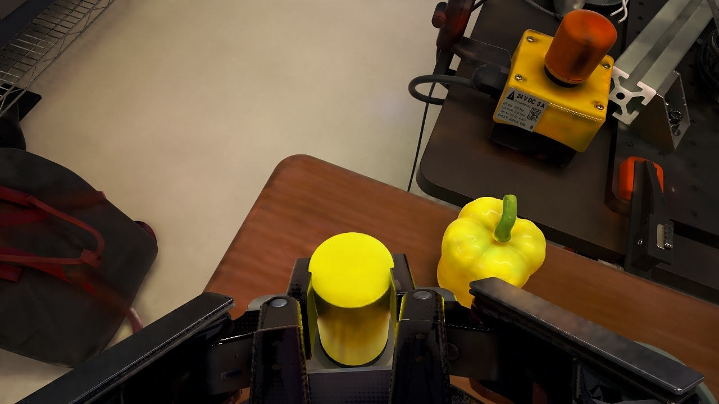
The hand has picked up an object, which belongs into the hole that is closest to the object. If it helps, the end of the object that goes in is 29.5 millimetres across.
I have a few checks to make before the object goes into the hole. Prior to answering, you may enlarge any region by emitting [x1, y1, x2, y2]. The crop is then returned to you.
[270, 244, 430, 404]
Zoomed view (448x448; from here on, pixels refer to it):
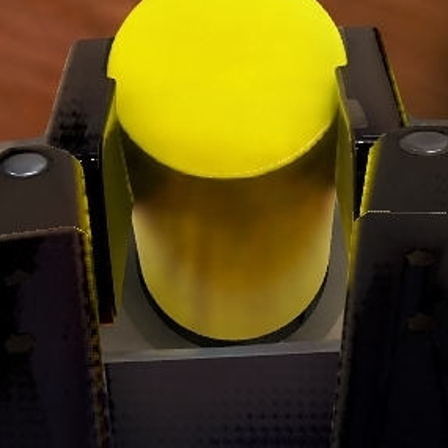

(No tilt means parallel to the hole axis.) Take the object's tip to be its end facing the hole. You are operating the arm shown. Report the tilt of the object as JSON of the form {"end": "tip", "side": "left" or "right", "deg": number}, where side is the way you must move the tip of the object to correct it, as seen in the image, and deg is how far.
{"end": "tip", "side": "left", "deg": 8}

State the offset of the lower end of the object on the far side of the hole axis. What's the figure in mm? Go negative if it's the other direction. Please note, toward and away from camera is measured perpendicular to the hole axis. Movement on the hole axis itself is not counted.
-0.1

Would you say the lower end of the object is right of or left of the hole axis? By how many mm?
left, 0.2 mm

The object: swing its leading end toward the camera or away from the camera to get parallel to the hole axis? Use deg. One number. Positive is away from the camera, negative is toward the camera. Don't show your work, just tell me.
1
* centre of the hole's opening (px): (233, 253)
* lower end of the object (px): (234, 246)
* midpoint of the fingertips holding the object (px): (230, 99)
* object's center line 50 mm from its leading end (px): (227, 97)
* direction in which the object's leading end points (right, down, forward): [0.01, 0.59, 0.81]
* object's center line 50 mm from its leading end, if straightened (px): (277, 122)
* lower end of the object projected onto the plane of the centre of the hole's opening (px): (232, 253)
